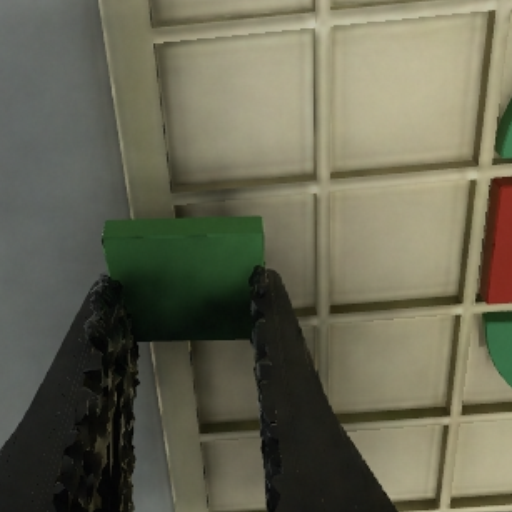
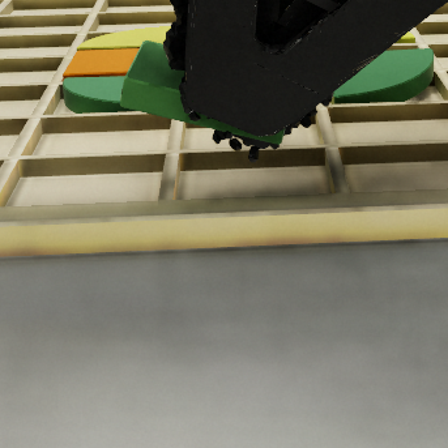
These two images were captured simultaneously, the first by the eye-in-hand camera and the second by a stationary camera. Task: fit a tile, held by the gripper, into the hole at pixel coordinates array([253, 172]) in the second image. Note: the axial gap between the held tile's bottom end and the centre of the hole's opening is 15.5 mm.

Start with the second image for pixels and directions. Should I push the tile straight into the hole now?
No. Swing the tile's back end 15.7° left and 2.6° away from the camera, pivoting on its leading end. Roll it 2.3° counterclockwise, as seen from its back end. Shift the tile 0.0074 m right and 0.0104 m away from the camera. Then slide it straight in.
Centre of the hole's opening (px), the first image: (247, 262)
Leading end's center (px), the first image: (188, 273)
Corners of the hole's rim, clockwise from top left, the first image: (170, 204), (316, 192), (318, 316), (185, 326)
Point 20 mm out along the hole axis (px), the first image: (253, 317)
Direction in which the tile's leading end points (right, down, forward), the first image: [0.01, -0.72, 0.70]
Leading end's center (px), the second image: (206, 103)
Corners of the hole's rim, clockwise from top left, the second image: (178, 153), (326, 147), (336, 193), (170, 200)
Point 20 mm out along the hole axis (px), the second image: (248, 61)
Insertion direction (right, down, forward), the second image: [0.02, 0.94, 0.35]
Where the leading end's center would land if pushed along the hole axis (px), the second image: (211, 193)
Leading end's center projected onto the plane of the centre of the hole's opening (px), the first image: (191, 234)
